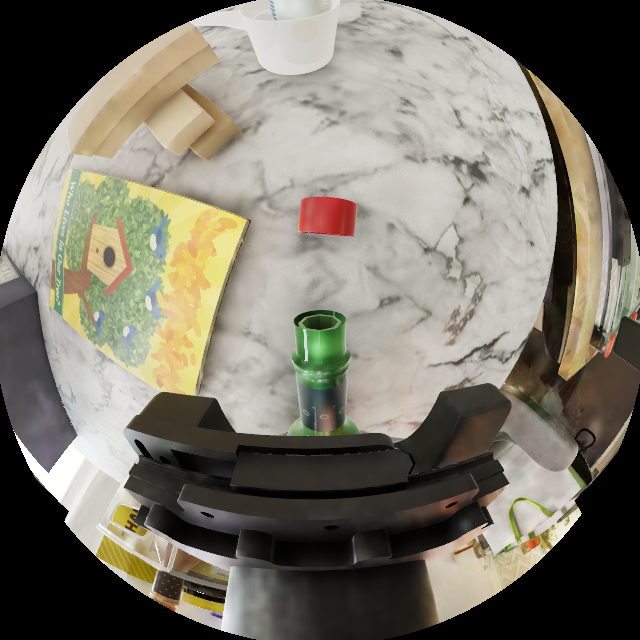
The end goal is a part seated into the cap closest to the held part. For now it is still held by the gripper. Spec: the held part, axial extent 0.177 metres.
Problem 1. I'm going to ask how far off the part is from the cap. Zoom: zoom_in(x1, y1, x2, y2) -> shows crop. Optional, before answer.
zoom_in(190, 160, 520, 490)
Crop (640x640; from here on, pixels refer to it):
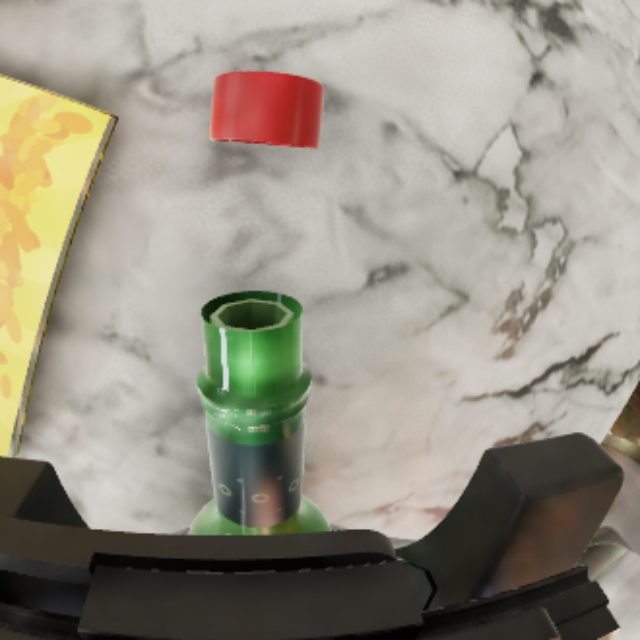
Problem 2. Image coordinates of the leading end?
[251, 308]
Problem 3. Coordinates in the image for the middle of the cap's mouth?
[264, 143]
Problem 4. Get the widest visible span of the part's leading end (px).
101
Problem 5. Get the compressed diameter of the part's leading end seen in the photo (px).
40
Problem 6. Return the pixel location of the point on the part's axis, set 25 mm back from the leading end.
[255, 402]
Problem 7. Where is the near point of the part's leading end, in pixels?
[250, 331]
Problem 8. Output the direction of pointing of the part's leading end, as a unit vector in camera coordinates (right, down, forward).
[-0.03, -0.92, -0.39]
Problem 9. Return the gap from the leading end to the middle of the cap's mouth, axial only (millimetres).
36
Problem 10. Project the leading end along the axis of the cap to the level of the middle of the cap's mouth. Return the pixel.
[265, 142]
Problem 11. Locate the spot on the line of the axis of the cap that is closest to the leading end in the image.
[251, 299]
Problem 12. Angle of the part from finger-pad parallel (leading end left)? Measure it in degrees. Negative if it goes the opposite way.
1
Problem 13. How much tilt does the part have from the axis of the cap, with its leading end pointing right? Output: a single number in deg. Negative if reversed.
-6
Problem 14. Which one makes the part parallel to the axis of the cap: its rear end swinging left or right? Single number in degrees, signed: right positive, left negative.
-6
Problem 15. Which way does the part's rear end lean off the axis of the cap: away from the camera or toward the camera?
Away
